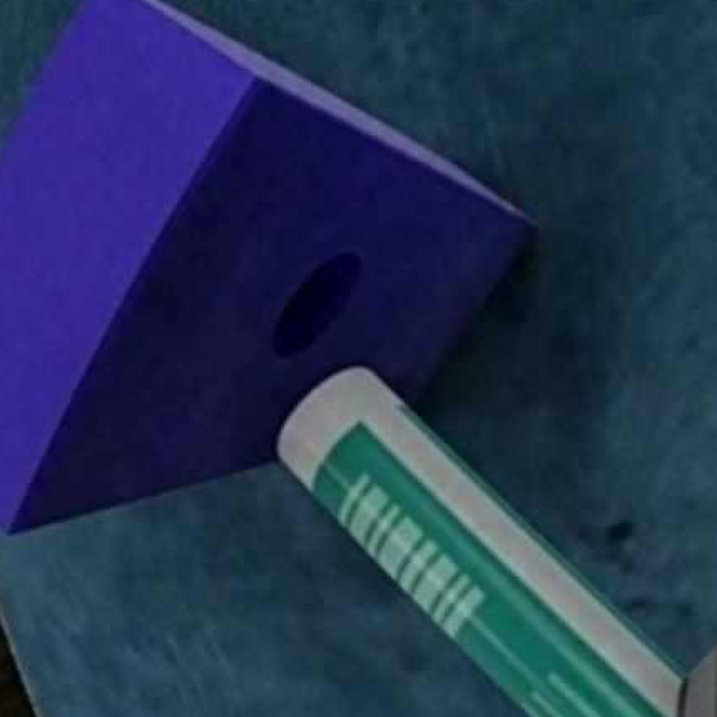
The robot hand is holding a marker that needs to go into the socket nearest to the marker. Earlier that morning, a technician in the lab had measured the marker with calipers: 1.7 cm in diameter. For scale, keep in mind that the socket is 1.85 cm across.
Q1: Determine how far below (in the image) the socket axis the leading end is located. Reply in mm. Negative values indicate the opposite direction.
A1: 11.0

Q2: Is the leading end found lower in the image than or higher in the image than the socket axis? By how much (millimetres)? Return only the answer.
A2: Lower, 11.0 mm

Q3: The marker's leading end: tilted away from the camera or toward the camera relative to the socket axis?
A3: Away

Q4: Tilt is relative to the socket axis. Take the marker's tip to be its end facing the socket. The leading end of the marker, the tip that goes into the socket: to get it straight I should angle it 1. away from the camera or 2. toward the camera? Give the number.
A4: 2

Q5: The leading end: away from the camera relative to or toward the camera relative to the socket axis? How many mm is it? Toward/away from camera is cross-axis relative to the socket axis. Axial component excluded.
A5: Toward, 2.3 mm

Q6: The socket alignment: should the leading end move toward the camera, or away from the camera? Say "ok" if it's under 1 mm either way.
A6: Away

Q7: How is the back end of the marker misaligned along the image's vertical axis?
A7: Tilted down

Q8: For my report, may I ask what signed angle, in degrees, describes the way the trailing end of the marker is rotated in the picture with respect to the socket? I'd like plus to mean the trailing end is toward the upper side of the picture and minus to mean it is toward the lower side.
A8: -5°

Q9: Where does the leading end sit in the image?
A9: (325, 413)

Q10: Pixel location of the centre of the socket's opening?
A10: (317, 305)

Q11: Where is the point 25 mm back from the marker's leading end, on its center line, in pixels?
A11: (451, 542)

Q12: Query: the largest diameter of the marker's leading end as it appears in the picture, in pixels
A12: 124 px

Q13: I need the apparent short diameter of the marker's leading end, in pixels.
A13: 50 px

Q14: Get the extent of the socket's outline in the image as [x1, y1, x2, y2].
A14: [271, 251, 360, 357]

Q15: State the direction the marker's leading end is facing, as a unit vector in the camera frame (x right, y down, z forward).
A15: [-0.70, -0.65, 0.29]

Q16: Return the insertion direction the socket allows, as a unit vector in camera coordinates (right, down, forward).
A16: [-0.78, -0.60, 0.17]

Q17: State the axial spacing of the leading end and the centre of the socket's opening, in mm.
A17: 11.8 mm

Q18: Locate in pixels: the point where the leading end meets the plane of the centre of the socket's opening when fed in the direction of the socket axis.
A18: (263, 362)

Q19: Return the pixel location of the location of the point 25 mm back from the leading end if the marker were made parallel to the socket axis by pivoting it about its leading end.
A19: (467, 530)
